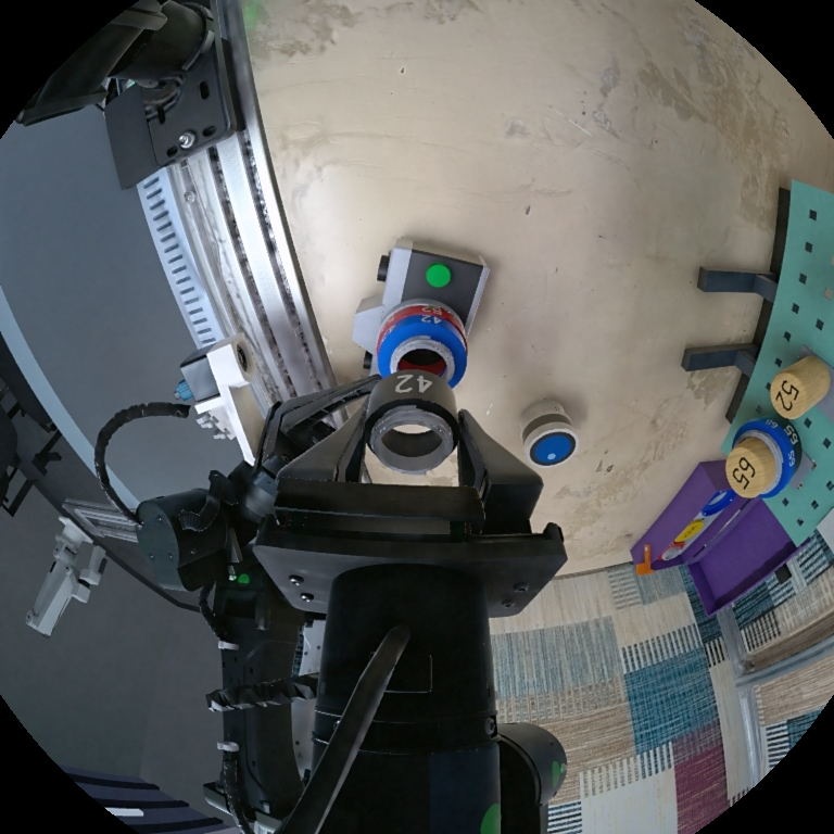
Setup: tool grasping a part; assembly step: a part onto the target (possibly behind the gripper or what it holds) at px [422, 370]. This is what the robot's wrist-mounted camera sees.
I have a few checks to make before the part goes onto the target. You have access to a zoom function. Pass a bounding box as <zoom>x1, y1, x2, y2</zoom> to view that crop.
<zoom>340, 330, 510, 500</zoom>
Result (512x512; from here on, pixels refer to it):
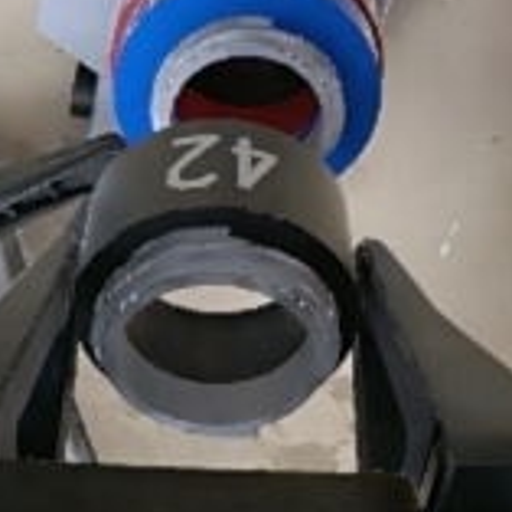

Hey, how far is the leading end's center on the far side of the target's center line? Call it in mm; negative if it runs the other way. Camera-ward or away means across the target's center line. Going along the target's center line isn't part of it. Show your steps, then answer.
Leading end at [218, 227], target at [246, 122]
Gap along the axis ≈ 32.2 mm
Pushed straight on, it lands at [223, 134]
Its miss has a component of 12.1 px away from the camera
Scale that way ≈ 3.89 px/mm
Offset = 12.1 / 3.89 = 3.1 mm
=> 3.1
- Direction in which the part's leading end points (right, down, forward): [0.01, -0.65, 0.76]
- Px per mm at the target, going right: 4.7
